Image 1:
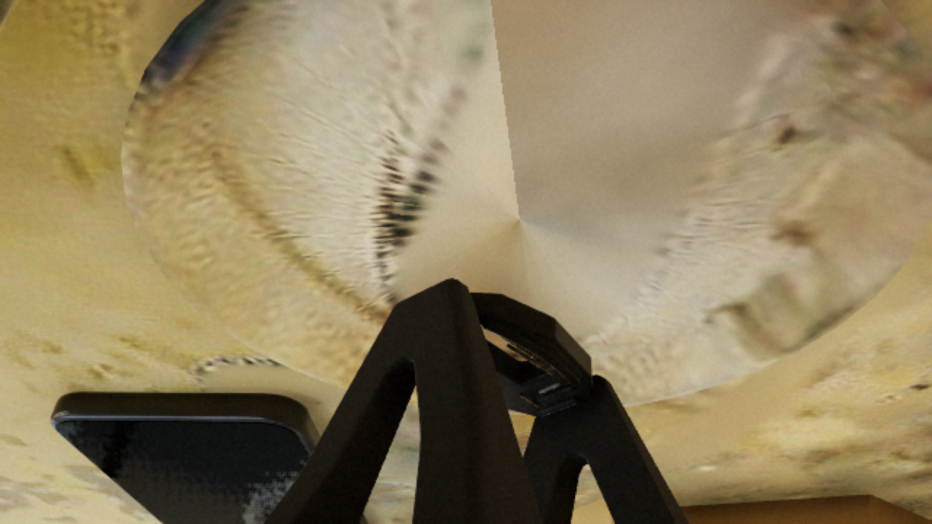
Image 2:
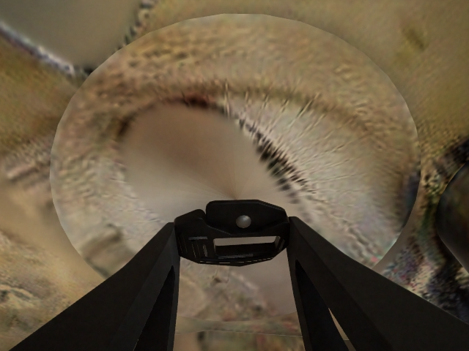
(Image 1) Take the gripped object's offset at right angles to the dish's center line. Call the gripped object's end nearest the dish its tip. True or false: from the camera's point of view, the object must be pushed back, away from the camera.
False

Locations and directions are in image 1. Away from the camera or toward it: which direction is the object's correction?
Toward the camera.

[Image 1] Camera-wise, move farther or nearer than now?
Nearer

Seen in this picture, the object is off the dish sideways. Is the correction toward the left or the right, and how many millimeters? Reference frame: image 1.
Toward the right, 3.9 mm
